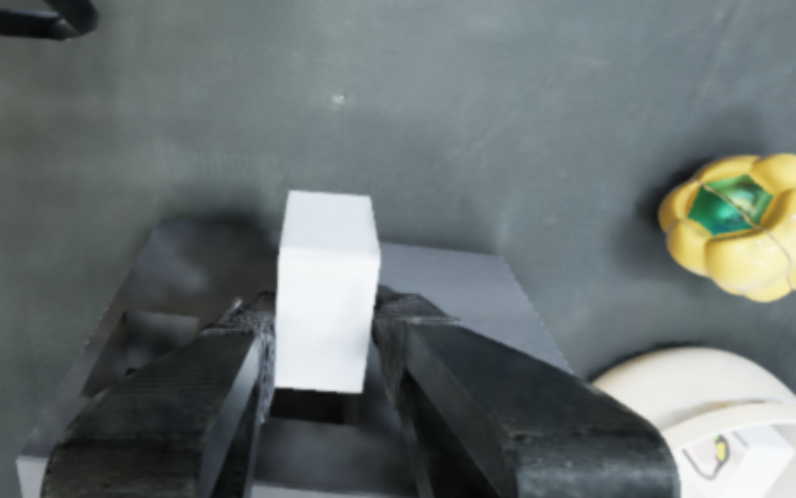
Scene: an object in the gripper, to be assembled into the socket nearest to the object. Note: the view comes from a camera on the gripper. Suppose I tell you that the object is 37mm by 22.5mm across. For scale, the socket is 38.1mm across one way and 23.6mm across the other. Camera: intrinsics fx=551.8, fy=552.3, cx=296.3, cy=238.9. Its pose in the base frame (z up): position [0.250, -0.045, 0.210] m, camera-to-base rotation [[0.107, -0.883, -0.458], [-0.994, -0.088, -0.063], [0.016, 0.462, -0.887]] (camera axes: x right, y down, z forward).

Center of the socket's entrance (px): (314, 371)
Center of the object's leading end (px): (318, 347)
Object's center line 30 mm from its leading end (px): (326, 250)
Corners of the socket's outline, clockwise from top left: (277, 326), (352, 334), (360, 426), (267, 416)
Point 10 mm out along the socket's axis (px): (319, 343)
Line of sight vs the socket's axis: 49.7 deg
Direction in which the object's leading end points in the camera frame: [-0.06, 0.89, 0.45]
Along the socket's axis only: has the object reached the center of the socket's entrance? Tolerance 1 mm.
No
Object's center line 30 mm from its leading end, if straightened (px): (332, 252)
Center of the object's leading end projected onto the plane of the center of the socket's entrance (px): (314, 371)
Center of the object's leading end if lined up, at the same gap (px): (318, 347)
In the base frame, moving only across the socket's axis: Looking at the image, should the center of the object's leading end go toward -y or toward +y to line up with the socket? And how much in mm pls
0 mm
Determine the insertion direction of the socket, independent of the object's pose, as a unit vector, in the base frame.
[-1.00, 0.00, 0.00]
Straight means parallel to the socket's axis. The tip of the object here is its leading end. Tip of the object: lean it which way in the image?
Left
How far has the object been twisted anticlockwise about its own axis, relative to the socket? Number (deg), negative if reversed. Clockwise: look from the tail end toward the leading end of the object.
-0.9
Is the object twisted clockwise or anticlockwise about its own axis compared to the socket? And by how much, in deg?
Clockwise, 0.9 deg
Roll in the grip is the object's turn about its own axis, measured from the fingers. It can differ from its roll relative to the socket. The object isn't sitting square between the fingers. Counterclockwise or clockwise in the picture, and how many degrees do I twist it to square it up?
Counterclockwise, 2.8°
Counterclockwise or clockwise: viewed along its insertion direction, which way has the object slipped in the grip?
It has slipped clockwise in the grip.
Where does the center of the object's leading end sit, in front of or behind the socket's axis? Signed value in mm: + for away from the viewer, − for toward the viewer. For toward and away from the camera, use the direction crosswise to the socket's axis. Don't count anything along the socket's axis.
0
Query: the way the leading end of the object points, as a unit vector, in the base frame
[-1.00, -0.05, 0.01]
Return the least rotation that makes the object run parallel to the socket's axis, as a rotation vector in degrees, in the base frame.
[0, -1, -3]
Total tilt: 3.0 deg
